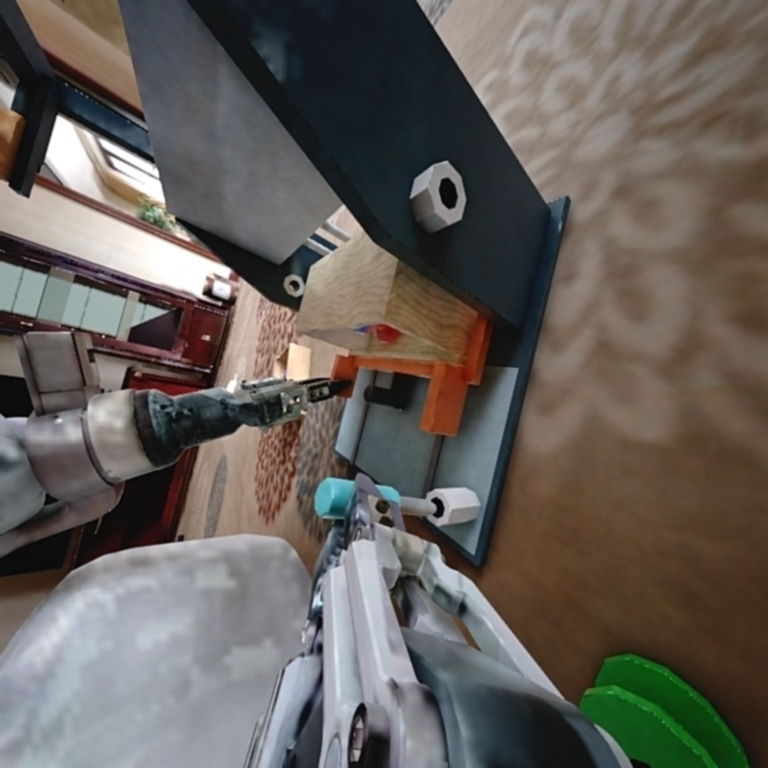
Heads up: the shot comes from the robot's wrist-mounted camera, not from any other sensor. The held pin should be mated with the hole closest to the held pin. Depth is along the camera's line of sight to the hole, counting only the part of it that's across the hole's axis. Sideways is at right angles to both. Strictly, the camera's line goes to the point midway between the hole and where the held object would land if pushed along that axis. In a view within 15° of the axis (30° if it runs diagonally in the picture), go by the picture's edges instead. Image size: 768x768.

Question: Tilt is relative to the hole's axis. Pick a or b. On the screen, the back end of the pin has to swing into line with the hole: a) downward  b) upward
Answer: a
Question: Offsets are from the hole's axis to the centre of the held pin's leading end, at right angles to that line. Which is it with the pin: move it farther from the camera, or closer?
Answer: Move it farther from the camera, 2 mm.
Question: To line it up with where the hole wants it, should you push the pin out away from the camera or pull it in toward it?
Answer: Push out
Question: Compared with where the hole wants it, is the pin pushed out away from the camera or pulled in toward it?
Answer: Pulled in
